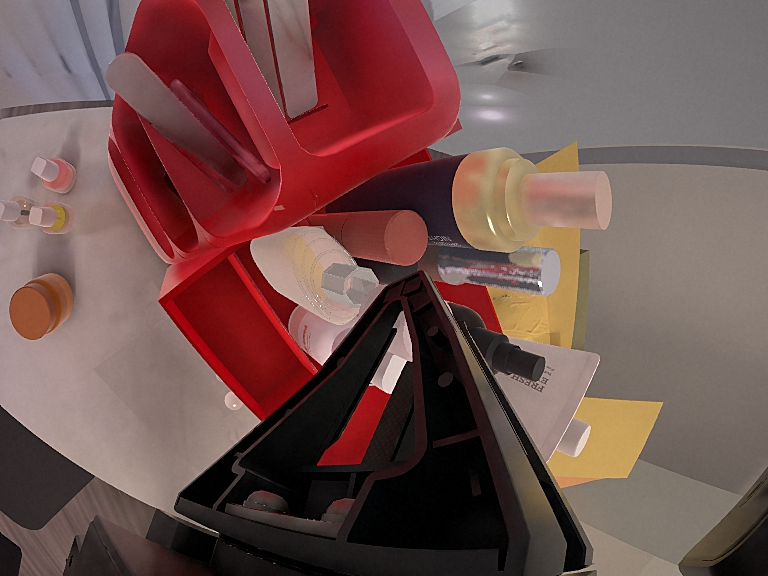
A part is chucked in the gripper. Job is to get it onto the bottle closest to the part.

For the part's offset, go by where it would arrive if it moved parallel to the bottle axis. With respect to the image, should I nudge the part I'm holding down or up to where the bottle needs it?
up
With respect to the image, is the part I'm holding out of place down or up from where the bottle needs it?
down
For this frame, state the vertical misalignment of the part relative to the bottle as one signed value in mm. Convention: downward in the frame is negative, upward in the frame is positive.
-7 mm
